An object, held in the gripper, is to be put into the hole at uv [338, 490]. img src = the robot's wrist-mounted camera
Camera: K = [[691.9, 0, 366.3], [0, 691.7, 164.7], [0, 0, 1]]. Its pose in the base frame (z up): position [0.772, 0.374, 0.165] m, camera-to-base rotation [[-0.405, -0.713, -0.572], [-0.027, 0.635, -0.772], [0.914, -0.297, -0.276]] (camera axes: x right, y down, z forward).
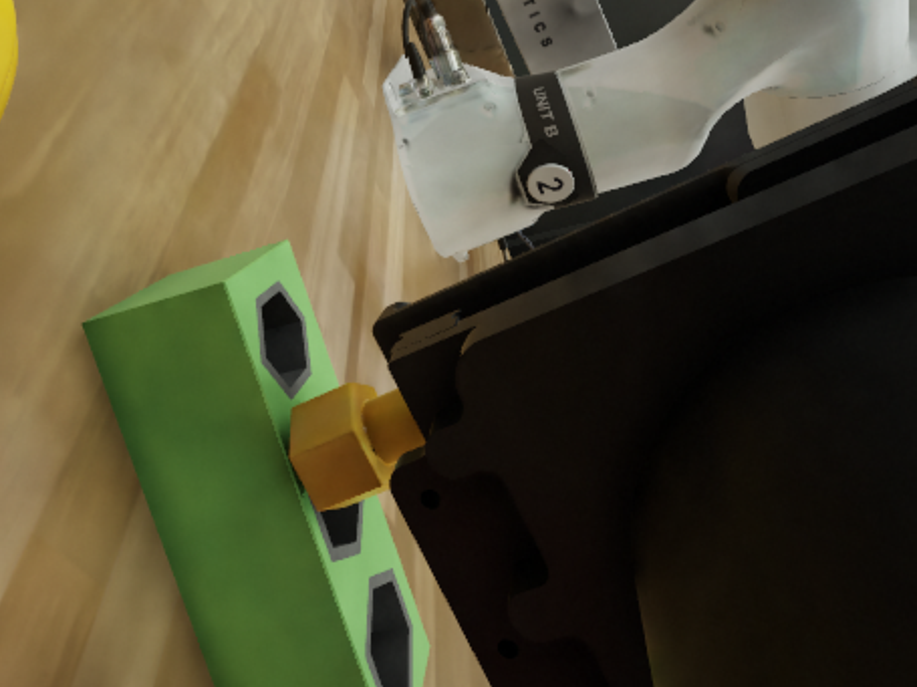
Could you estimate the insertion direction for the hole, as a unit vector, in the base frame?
[0.00, 0.00, -1.00]
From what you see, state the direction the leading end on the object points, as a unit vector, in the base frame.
[-0.10, 0.13, -0.99]
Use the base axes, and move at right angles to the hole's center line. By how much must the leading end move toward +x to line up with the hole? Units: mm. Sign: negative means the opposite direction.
-21.6
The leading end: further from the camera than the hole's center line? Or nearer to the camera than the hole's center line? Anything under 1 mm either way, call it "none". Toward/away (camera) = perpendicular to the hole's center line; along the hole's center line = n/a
nearer
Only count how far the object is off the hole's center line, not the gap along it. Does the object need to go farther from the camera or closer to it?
Farther from the camera, by 19.8 mm.
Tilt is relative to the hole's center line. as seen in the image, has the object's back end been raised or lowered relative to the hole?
it's been raised.
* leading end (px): [316, 457]
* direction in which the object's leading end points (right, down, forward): [-0.86, 0.45, 0.23]
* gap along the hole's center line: 4.3 mm
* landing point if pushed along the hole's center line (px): [302, 460]
